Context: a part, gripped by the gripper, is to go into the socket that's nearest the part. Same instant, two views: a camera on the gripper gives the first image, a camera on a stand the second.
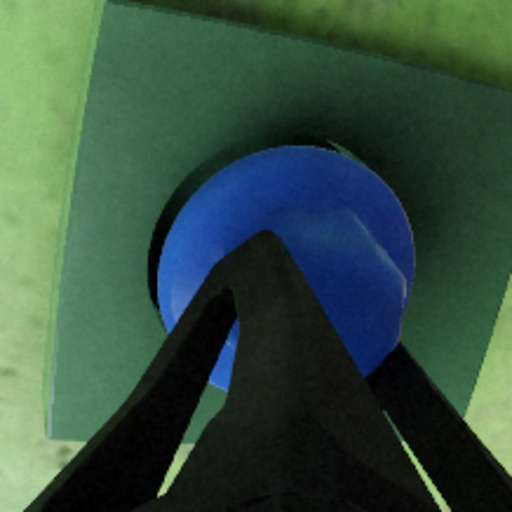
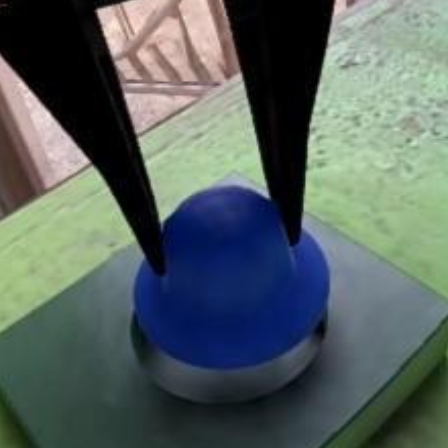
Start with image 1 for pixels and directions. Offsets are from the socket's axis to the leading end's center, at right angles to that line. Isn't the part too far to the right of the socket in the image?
No
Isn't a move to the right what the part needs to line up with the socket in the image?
Yes
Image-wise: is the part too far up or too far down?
Too far up
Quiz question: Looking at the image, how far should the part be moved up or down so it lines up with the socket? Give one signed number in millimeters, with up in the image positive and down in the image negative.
-1.9 mm
